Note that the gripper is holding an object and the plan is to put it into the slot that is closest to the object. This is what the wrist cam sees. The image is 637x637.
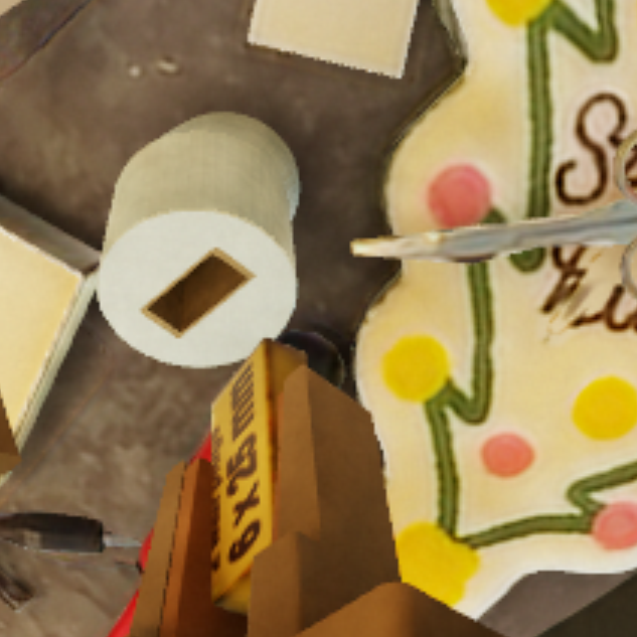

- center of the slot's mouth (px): (196, 293)
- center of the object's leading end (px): (256, 375)
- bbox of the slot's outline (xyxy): [146, 251, 248, 333]
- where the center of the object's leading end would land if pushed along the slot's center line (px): (253, 259)
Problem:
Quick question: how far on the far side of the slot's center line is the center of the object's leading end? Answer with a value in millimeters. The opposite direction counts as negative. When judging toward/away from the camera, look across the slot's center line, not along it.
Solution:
-8.4
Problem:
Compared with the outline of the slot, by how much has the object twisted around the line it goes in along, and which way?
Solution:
Anticlockwise, 14°.
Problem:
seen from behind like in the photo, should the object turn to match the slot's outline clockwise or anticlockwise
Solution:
clockwise
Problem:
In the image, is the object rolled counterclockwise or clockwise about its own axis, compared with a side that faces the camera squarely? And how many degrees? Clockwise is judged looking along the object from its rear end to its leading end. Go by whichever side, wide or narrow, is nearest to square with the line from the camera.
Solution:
clockwise, 31°
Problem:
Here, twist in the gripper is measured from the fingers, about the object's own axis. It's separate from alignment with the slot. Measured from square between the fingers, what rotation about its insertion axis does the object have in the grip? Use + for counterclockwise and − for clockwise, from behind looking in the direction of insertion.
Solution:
11°
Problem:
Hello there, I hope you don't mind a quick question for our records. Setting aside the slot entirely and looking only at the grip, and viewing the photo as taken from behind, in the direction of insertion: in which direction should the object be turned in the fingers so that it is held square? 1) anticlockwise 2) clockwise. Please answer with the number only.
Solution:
2
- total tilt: 1°
